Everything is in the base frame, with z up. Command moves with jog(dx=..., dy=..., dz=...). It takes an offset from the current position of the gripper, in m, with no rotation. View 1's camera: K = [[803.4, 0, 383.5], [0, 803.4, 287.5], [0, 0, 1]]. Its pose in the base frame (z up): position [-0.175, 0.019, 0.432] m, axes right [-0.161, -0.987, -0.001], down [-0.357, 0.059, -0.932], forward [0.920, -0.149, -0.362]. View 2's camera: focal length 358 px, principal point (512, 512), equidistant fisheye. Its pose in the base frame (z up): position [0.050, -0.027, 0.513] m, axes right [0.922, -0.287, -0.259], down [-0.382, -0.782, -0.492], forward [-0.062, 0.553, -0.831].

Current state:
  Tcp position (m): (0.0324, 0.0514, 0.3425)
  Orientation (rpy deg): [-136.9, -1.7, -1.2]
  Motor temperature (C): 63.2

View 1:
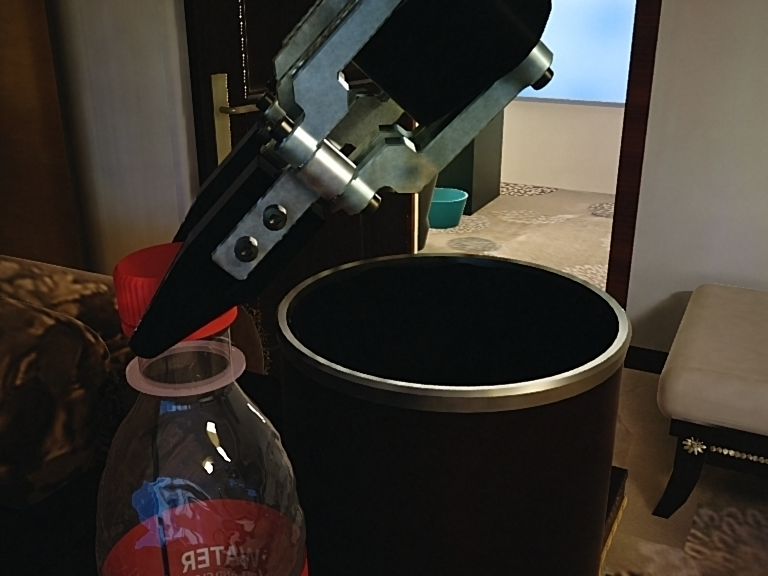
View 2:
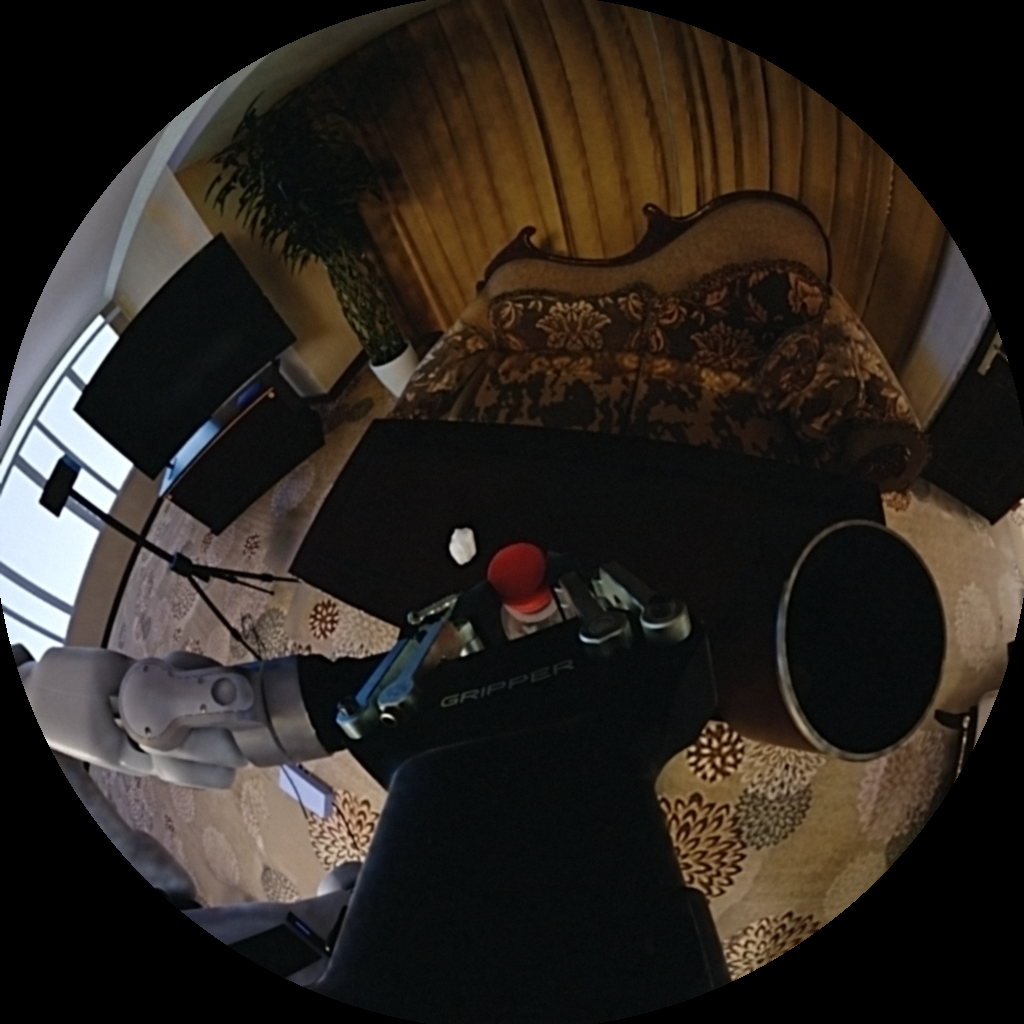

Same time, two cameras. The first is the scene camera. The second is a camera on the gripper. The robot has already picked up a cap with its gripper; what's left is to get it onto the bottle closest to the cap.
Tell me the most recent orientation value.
[-136.9, -1.7, -1.2]
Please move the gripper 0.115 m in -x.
jog(dx=-0.1150, dy=0.0000, dz=0.0000)
